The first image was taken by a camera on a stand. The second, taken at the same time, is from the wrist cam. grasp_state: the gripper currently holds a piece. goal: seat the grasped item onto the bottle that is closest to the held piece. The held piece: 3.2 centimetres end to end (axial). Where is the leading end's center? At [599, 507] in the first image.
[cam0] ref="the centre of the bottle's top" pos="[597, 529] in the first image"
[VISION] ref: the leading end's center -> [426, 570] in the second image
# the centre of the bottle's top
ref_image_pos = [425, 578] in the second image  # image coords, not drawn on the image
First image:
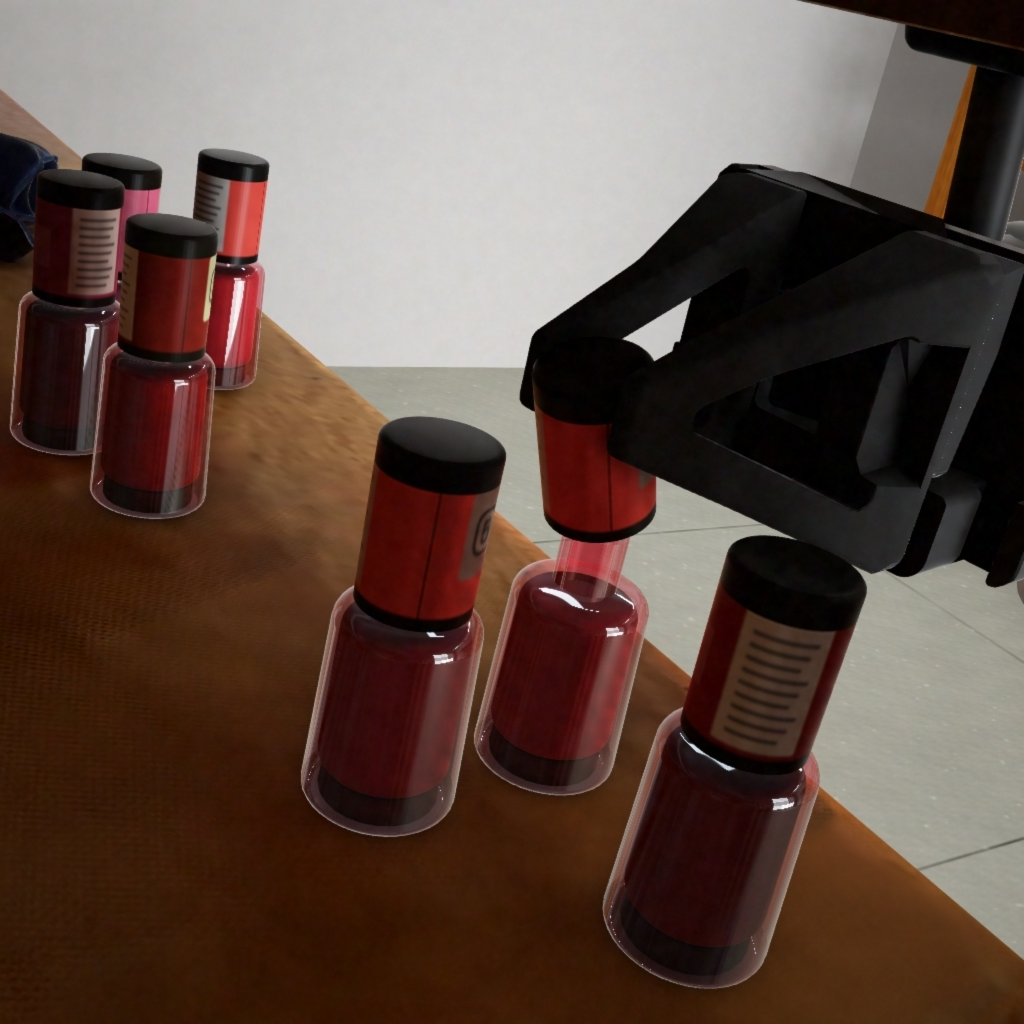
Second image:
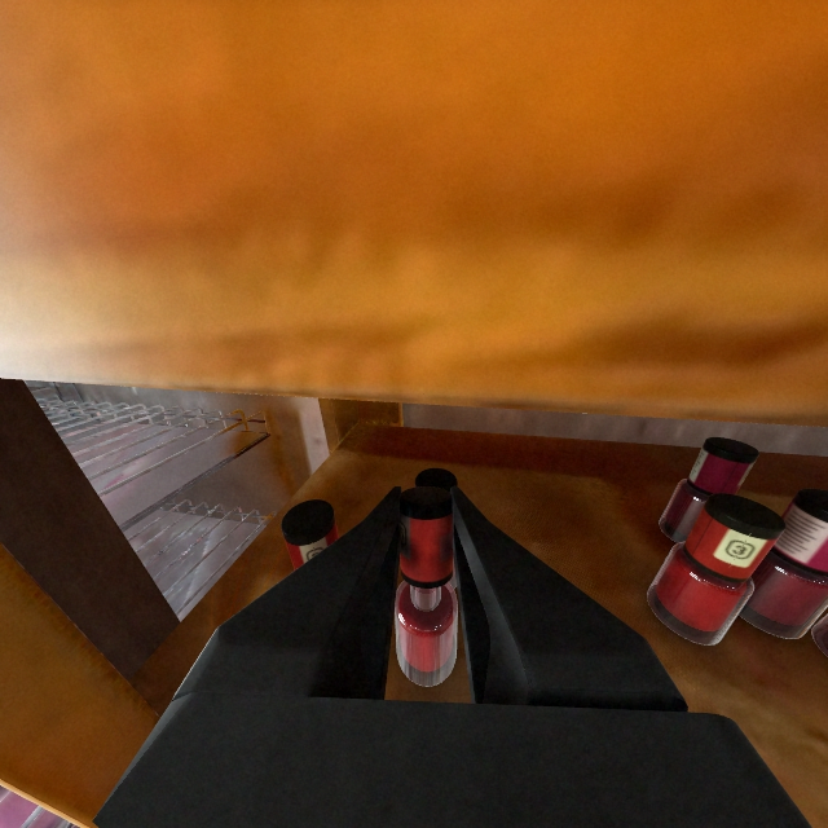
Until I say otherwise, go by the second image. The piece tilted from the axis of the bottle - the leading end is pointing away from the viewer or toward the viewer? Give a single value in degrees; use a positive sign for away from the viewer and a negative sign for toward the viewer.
-20.6
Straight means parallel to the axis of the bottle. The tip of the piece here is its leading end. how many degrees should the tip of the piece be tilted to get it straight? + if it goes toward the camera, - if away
-20.6°
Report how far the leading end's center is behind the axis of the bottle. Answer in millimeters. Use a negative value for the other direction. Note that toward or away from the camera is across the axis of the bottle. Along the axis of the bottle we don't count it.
0.3
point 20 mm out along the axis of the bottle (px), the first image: [621, 434]
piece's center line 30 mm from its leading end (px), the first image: [593, 373]
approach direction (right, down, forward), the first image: [-0.19, 0.90, 0.39]
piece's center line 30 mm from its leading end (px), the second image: [425, 498]
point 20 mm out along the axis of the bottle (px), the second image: [425, 543]
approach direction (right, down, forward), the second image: [0.03, 0.91, 0.41]
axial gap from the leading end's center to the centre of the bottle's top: 4.5 mm
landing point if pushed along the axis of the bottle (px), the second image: [426, 577]
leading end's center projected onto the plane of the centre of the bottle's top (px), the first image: [594, 528]
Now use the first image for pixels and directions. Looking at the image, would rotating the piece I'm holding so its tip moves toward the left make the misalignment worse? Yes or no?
No
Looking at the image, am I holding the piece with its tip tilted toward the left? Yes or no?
No
